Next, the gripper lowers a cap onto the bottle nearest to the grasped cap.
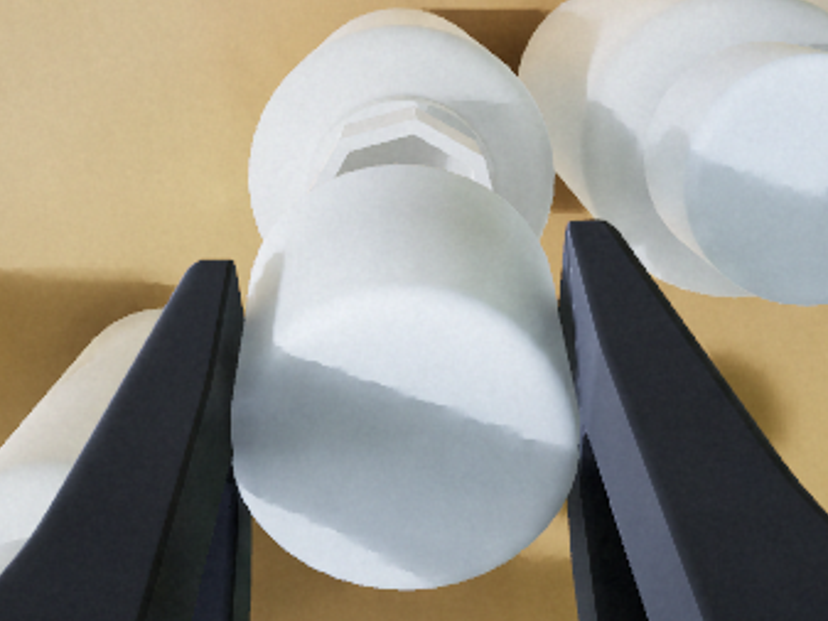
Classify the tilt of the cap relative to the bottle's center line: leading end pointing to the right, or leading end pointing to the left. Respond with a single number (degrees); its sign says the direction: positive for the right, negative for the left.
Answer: -0.6

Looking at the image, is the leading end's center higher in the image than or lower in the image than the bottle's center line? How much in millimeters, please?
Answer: lower, 3.0 mm

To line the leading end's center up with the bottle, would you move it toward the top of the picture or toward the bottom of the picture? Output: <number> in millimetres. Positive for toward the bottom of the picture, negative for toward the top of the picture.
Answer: -3.0

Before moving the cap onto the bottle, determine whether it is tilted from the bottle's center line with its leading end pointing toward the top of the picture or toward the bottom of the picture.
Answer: up
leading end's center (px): [400, 303]
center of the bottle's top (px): [402, 219]
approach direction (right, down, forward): [0.05, -0.19, 0.98]
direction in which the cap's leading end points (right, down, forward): [0.04, -0.43, 0.90]
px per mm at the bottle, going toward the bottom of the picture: 10.0

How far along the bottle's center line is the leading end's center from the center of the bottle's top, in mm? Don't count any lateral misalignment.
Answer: Unclear when looking along the axis: probably 22 to 38 mm. A side view would settle it.
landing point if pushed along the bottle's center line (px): [399, 248]
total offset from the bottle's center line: 3.0 mm
